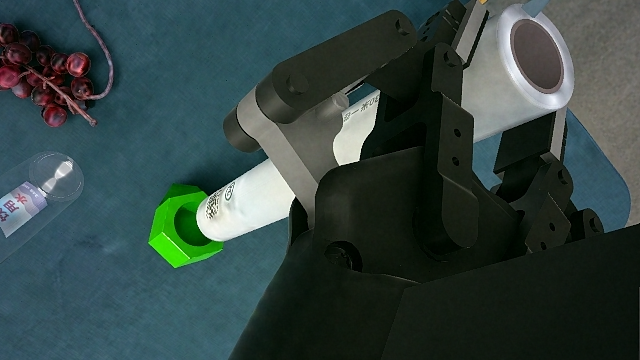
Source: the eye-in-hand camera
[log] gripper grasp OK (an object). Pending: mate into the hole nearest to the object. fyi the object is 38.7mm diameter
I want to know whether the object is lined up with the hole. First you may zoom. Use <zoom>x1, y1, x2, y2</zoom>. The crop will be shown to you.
<zoom>120, 110, 300, 290</zoom>
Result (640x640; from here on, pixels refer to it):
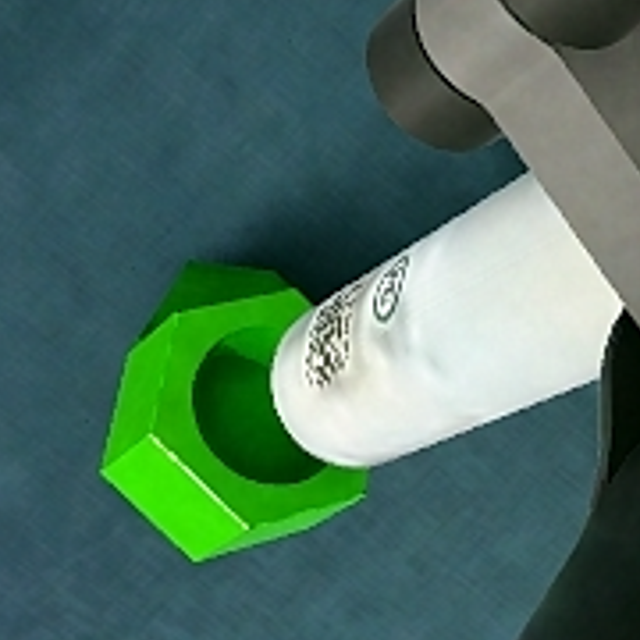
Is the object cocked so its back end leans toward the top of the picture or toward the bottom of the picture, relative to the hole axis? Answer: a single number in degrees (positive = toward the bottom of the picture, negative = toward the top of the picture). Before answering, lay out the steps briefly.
Leading end at (353, 384)
50 mm back along its center line: (438, 340)
If it were straight, that would be at (456, 314)
The difference has a component of 29.3 px toward the bottom of the picture
At about 4.46 px/mm, that's 29.3 / 4.46 = 6.6 mm
Its back end leans asin(6.6 / 50) = 8° that way, so its leading end points toward the top of the picture
Final answer: 8
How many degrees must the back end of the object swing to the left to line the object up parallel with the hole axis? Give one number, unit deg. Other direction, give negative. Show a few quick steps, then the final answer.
Leading end at (353, 384)
50 mm back along its center line: (438, 340)
If it were straight, that would be at (456, 314)
The difference has a component of 15.2 px to the left
At about 4.43 px/mm, that's 15.2 / 4.43 = 3.4 mm
Its back end leans asin(3.4 / 50) = 4° that way, so its leading end points to the right
Final answer: -4
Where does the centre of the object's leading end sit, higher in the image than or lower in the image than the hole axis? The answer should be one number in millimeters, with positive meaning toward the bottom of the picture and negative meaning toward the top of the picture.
4.2
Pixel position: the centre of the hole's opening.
(272, 404)
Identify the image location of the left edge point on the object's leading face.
(271, 367)
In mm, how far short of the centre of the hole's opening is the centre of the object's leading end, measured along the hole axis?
34.0 mm
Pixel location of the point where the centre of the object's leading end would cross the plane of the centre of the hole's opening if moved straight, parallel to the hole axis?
(292, 425)
